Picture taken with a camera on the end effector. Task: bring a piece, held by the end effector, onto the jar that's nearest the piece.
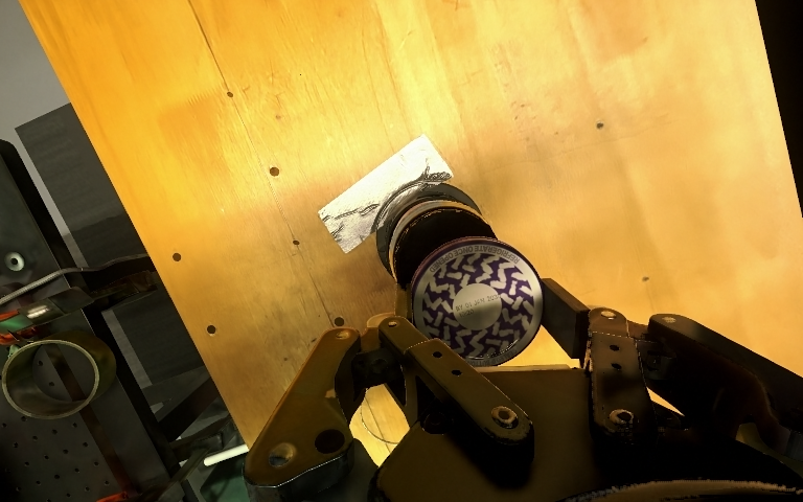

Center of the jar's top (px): (449, 265)
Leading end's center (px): (473, 301)
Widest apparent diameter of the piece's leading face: 133 px
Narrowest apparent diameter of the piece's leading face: 125 px
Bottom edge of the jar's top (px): (448, 318)
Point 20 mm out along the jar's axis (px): (454, 274)
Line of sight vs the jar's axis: 13°
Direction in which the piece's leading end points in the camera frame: [0.02, -0.17, 0.99]

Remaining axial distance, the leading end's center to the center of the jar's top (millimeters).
Can't tell exactly when looking along the axis: probably 9 to 27 mm. A look from the side would help.
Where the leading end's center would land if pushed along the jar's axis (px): (468, 293)
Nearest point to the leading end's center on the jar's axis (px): (453, 271)

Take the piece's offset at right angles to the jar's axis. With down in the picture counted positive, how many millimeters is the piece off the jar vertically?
15.7 mm
